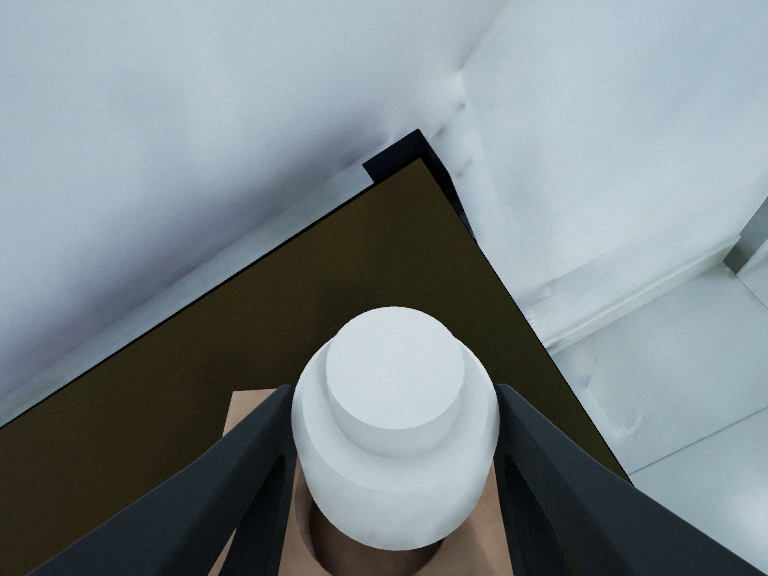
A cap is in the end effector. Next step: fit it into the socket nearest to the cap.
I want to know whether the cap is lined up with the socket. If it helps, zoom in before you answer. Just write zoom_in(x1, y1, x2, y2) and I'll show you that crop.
zoom_in(180, 156, 600, 576)
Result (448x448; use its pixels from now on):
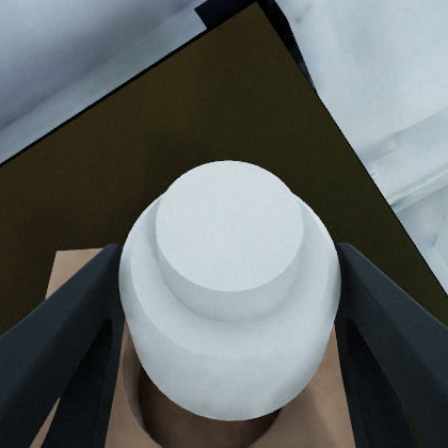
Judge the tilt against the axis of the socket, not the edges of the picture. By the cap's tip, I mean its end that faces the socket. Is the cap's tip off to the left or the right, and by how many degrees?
The left, 3.2°
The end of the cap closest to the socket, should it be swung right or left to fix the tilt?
It should be swung right.
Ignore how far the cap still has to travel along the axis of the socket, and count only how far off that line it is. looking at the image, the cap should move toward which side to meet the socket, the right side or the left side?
the left side
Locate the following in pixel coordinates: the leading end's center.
[229, 303]
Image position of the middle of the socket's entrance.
[206, 353]
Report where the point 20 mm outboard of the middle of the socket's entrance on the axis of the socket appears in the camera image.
[198, 323]
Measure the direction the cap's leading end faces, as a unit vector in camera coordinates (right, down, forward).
[0.03, 0.69, 0.72]
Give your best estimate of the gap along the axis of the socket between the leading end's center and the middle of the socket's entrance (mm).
30.4 mm
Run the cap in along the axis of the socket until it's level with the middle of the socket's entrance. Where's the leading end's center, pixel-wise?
[236, 352]
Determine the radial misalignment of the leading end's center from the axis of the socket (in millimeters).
8.1 mm
